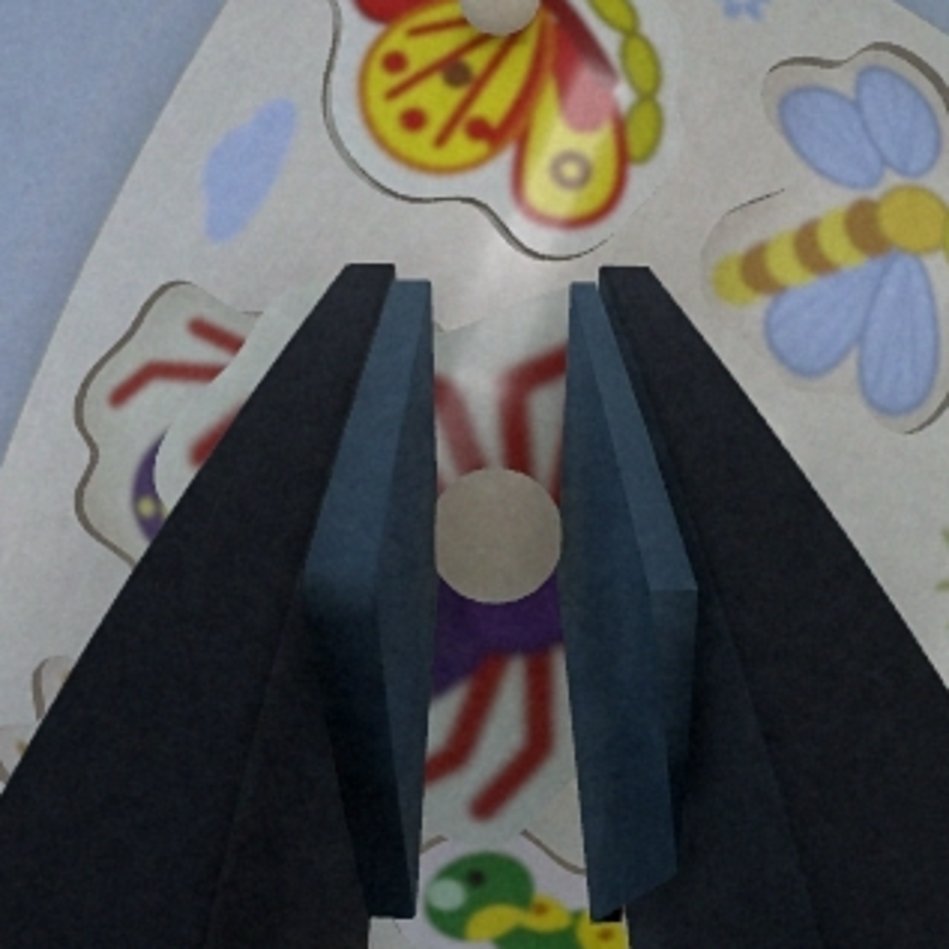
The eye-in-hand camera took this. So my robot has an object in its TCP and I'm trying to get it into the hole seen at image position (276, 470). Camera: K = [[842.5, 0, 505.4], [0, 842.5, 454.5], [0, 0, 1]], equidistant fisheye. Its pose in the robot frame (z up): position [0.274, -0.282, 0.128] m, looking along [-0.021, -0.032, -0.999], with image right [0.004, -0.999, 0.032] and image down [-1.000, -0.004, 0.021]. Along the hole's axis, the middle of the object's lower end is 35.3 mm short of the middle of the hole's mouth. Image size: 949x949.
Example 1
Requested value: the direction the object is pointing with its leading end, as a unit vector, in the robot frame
[0.00, -0.01, -1.00]

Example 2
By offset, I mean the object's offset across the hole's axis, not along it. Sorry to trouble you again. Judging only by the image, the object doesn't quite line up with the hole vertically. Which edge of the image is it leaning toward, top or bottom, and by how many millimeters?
Bottom, 8.1 mm

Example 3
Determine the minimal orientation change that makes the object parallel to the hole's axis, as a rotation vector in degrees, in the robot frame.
[1, 0, 0]

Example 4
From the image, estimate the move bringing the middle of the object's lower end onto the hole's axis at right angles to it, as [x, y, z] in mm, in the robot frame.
[8.0, 29.1, 0.0]

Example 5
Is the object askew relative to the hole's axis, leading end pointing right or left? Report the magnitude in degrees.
Right, 1 deg

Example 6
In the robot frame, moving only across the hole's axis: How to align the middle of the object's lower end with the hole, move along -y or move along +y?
+y

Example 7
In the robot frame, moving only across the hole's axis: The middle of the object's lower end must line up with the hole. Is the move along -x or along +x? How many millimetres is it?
+x, 8.0 mm

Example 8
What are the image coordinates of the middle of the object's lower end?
(473, 563)

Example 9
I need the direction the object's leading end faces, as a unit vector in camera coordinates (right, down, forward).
[-0.02, -0.03, 1.00]

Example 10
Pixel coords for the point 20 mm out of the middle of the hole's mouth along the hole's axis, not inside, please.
(238, 476)

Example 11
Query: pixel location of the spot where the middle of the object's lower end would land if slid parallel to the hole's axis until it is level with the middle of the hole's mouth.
(474, 526)

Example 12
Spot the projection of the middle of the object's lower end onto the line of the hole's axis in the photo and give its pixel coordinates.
(198, 483)
